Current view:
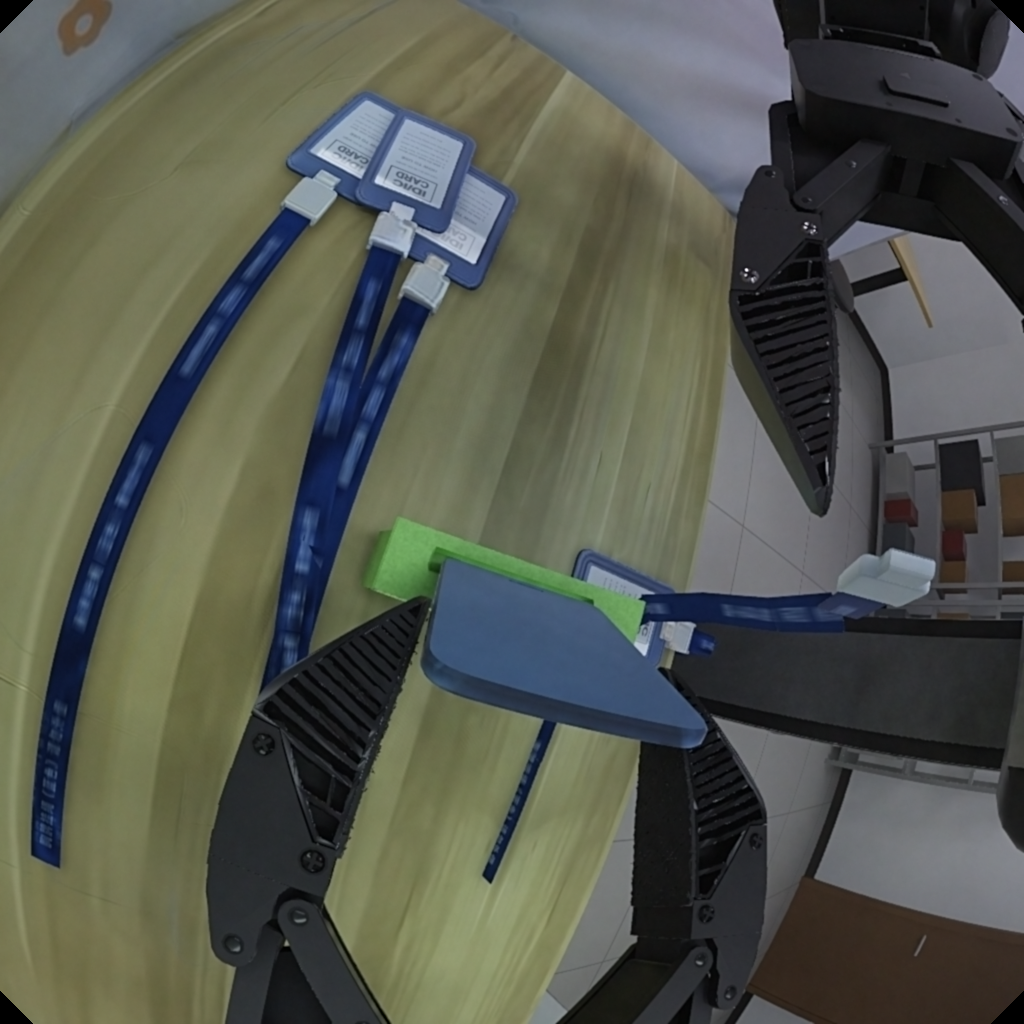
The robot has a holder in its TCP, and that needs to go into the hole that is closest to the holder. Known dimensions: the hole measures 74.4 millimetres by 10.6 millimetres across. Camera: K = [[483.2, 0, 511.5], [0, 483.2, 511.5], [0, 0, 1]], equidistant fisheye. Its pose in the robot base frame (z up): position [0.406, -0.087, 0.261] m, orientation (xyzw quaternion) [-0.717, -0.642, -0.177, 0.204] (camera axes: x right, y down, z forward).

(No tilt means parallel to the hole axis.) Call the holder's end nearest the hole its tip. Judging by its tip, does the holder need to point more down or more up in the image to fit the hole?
down

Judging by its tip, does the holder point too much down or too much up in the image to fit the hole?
up

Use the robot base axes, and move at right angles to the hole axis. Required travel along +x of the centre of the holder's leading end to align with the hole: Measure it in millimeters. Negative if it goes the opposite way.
-0.8

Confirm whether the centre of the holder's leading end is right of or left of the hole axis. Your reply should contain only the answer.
right

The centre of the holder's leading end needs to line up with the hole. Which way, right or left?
left

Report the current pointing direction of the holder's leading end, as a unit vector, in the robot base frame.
[-0.11, 0.44, -0.89]

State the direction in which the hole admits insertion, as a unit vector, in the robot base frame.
[0.17, 0.31, -0.94]

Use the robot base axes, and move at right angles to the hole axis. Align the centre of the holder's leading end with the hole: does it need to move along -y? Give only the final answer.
yes

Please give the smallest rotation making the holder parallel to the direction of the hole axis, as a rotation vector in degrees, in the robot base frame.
[-8, -15, -6]
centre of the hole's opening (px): (513, 586)
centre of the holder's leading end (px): (521, 586)
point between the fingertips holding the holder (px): (552, 619)
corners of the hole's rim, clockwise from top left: (434, 545), (595, 600), (588, 623), (426, 569)
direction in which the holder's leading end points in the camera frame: [-0.10, -0.09, 0.99]

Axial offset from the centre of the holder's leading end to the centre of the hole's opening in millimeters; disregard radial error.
Hard to tell from nearly end-on: about 0 to 10 mm. A look from the side would help.
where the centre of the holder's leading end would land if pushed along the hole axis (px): (519, 587)
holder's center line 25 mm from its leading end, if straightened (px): (537, 583)
